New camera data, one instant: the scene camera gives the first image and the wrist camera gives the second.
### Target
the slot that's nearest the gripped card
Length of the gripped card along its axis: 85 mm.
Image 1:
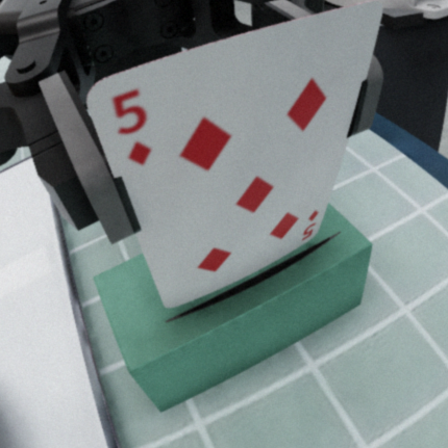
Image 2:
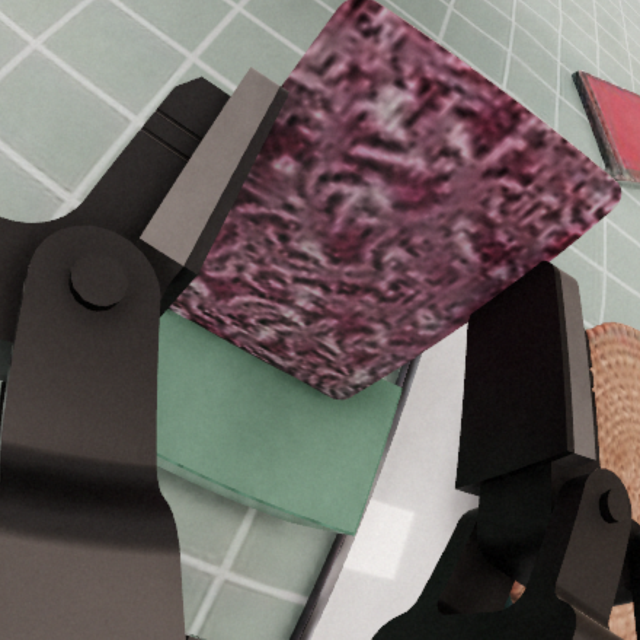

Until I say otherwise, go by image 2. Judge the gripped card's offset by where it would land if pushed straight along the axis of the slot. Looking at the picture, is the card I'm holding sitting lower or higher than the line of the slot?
lower

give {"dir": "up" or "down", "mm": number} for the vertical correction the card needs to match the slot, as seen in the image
{"dir": "up", "mm": 4.4}

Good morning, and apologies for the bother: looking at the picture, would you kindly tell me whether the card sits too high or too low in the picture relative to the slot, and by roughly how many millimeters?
Too low, by 4.4 mm

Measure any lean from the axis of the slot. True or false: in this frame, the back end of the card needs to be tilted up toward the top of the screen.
False

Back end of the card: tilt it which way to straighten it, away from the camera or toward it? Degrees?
Toward the camera, 11.8°
